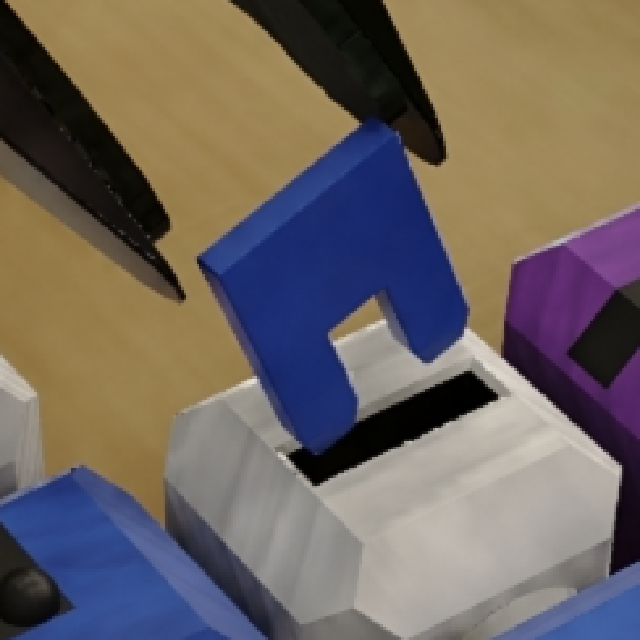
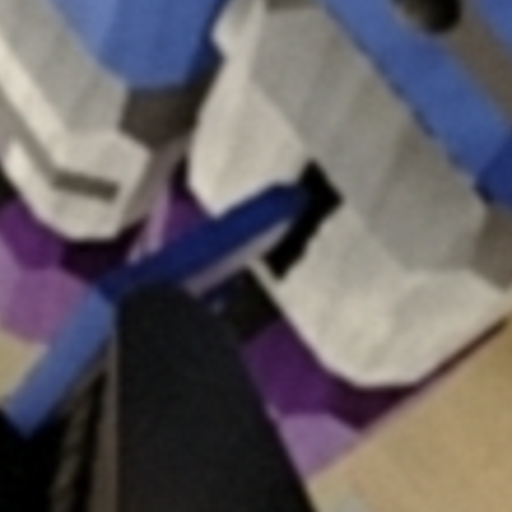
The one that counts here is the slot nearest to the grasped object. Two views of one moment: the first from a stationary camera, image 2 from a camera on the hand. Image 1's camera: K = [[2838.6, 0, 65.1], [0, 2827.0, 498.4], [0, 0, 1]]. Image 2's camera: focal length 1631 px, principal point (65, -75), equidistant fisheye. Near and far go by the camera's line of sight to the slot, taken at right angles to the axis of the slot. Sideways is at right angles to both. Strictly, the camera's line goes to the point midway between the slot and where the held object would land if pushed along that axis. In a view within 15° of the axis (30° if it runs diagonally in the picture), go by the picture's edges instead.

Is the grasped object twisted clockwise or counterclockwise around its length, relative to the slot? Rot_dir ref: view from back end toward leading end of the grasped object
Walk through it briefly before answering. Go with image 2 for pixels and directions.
Across its leading end, its midline runs from (251, 233) to (269, 253)
Matched to the slot, that would run from (251, 232) to (269, 253)
So it's rolled about 2° counterclockwise
Answer: Counterclockwise
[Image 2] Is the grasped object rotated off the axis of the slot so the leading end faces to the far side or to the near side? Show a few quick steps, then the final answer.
If it were straight, the grasped object would be seen about 63° from end-on
It's seen about 44° from end-on
Its back end leans 63 - 44 = 19° to the near side, so its leading end points to the far side
Answer: Far side
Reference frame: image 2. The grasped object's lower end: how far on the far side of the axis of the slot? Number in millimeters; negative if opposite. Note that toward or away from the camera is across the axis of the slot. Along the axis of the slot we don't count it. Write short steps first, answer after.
Image 2: leading end at (260, 243), slot at (290, 226)
Image 1: leading end at (388, 392), slot at (394, 421)
Let g be the gap along the axis, d the offset away from image 2's camera, and s the offset downward in image 2
s ≈ -0.1 mm
In image 2 it looks 2.5 mm out along the axis: 0.88 g + 0.47 d = 2.5
In image 1 it looks -0.5 mm across the axis (right is positive): 0.9 d - 0.43 s = -0.5
Solving: g = 3.2 mm, d = -0.6 mm
Answer: -0.6
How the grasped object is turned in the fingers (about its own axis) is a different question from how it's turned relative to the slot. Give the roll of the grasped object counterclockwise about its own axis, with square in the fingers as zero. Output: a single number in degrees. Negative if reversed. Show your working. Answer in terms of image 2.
Across its leading end, its midline runs from (251, 233) to (269, 253)
Square in the fingers, that would run from (251, 232) to (269, 253)
So it's rolled about 1° counterclockwise
Answer: 1
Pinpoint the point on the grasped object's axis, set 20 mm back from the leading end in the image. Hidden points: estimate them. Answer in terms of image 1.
(305, 215)
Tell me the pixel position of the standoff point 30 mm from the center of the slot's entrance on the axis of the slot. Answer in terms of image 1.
(408, 95)
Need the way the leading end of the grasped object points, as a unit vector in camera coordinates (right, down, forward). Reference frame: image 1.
[0.36, 0.58, 0.73]
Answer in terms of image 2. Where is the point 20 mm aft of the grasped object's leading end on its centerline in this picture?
(80, 352)
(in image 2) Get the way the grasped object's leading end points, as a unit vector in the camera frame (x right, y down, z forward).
[0.68, -0.23, 0.70]
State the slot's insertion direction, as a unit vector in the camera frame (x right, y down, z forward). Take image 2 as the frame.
[0.81, -0.38, 0.44]
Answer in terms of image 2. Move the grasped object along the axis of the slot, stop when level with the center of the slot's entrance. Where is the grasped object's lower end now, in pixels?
(292, 223)
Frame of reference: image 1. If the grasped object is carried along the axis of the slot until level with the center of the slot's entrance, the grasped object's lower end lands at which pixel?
(386, 424)
